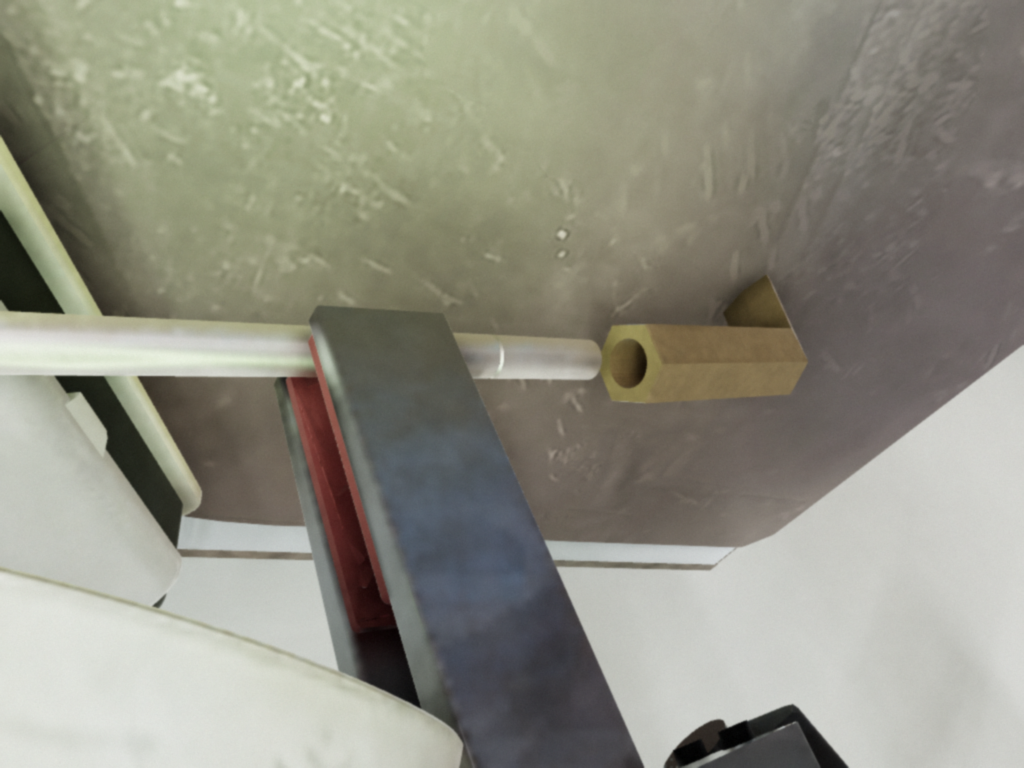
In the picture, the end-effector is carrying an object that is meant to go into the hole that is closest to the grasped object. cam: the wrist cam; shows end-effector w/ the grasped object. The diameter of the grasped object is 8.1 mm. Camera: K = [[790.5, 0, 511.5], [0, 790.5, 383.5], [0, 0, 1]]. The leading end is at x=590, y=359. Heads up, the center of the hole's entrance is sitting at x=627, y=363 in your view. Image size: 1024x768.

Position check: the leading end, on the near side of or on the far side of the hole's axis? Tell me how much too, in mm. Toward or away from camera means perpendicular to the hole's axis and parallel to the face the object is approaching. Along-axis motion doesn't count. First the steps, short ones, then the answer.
Leading end at x=590, y=359, hole at x=627, y=363
Gap along the axis ≈ 4.2 mm
Pushed straight in, it lands at x=605, y=359
Its miss has a component of 22.6 px to the far side
Scale that way ≈ 3.61 px/mm
Offset = 22.6 / 3.61 = 6.3 mm
=> far side, 6.3 mm
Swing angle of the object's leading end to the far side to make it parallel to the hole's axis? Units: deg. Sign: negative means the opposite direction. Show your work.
If it were straight, the object would be seen about 46° from end-on
It's seen about 47° from end-on
Its tail end leans 47 - 46 = 1° to the far side, so its leading end points to the near side
=> 1
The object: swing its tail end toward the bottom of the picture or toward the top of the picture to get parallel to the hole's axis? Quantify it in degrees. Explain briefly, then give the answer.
Leading end at x=590, y=359
50 mm back along its center line: x=365, y=353
If it were straight, that would be at x=368, y=362
The difference has a component of 8.8 px toward the top of the picture
At about 6.16 px/mm, that's 8.8 / 6.16 = 1.4 mm
Its tail end leans asin(1.4 / 50) = 2° that way, so its leading end points toward the bottom of the picture
=> down, 2 deg
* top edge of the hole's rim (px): x=627, y=338
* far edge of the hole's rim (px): x=609, y=363
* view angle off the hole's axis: 43 deg
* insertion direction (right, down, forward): [0.78, -0.03, 0.63]
